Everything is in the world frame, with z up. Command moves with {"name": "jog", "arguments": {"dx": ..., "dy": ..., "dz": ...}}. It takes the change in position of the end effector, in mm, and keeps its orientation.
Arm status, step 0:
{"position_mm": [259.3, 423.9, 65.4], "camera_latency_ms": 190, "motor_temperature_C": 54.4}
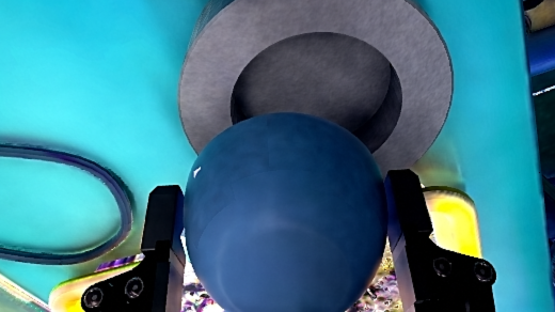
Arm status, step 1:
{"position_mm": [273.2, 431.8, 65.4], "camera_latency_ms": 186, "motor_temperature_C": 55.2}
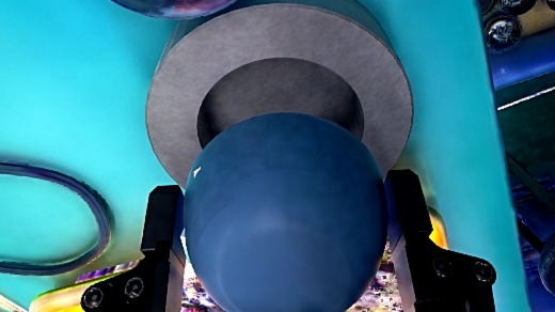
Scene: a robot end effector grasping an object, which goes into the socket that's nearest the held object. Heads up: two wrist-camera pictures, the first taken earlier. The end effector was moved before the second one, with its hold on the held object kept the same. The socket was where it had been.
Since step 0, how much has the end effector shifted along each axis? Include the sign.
[13.9, 7.9, 0.0]

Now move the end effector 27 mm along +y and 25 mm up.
{"name": "jog", "arguments": {"dx": 0.0, "dy": 27.0, "dz": 25.0}}

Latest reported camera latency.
186 ms
